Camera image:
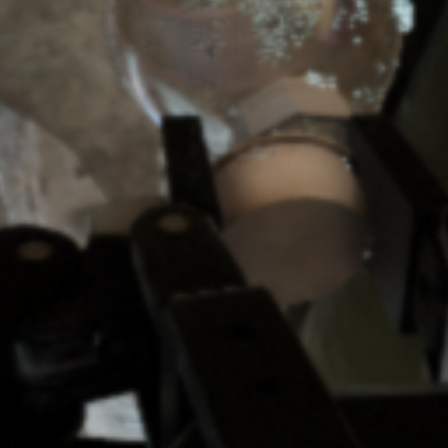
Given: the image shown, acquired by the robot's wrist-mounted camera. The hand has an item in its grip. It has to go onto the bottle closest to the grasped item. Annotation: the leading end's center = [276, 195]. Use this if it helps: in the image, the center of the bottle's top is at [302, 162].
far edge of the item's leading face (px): [295, 248]
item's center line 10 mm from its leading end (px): [289, 237]
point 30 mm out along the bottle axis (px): [347, 285]
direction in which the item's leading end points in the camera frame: [-0.11, -0.62, 0.78]
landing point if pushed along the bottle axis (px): [262, 152]
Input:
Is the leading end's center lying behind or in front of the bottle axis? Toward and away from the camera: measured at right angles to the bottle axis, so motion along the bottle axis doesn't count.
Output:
in front
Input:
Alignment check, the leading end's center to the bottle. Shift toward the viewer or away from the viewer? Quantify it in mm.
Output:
away, 5.8 mm
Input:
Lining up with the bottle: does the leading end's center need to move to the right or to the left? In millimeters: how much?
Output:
right, 6.4 mm
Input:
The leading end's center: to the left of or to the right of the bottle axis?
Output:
left
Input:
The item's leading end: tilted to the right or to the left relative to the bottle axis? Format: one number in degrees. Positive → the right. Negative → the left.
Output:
0.4
